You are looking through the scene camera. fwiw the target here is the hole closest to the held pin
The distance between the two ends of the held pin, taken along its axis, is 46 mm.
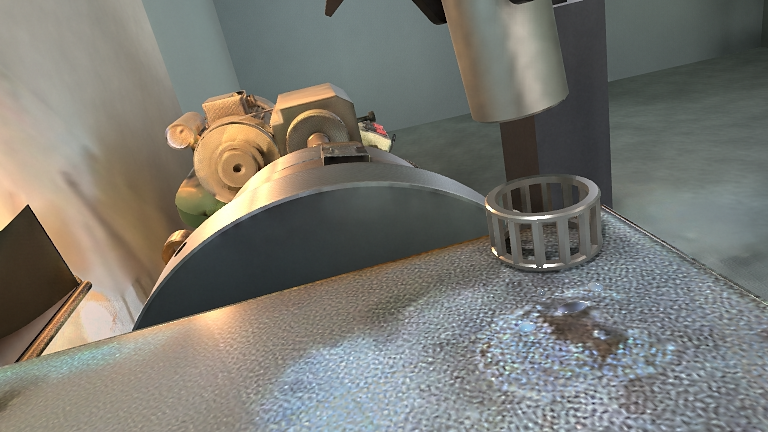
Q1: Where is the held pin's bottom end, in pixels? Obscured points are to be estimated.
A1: (519, 106)
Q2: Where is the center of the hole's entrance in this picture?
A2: (540, 193)
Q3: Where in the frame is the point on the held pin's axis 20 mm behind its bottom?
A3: (497, 8)
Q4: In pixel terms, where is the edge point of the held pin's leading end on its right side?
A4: (569, 93)
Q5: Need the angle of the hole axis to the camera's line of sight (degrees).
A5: 67°
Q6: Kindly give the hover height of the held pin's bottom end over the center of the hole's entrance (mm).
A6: 20.3 mm
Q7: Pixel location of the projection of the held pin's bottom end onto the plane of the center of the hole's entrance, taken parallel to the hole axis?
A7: (529, 196)
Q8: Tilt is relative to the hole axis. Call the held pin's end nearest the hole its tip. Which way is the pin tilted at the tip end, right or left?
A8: Right
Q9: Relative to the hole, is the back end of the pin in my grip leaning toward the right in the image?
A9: No
